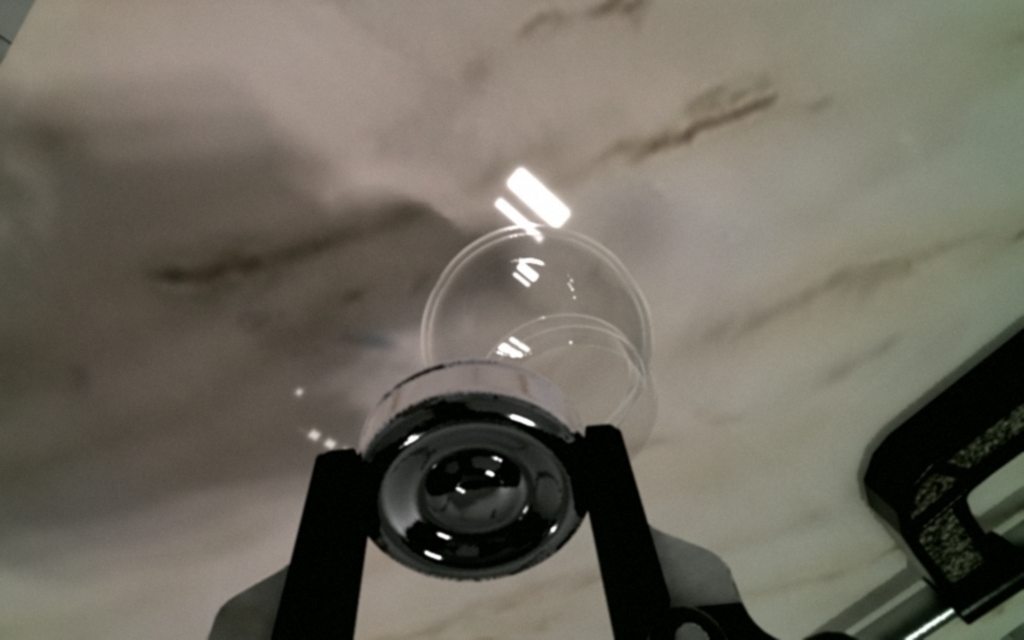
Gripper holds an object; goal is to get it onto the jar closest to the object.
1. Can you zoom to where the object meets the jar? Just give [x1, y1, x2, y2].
[160, 20, 780, 640]
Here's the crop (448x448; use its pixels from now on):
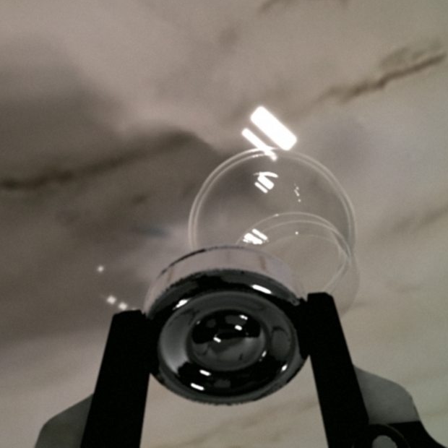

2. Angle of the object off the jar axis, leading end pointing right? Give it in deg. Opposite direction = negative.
4.5
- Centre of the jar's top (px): x=297, y=289
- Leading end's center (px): x=227, y=315
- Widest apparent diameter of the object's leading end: 164 px
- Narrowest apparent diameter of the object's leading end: 132 px
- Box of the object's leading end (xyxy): [144, 243, 307, 375]
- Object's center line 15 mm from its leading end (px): x=227, y=348
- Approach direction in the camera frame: [-0.15, -0.40, 0.91]
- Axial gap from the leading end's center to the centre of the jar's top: 10 mm
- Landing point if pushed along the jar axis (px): x=224, y=296
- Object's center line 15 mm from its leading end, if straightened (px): x=231, y=347
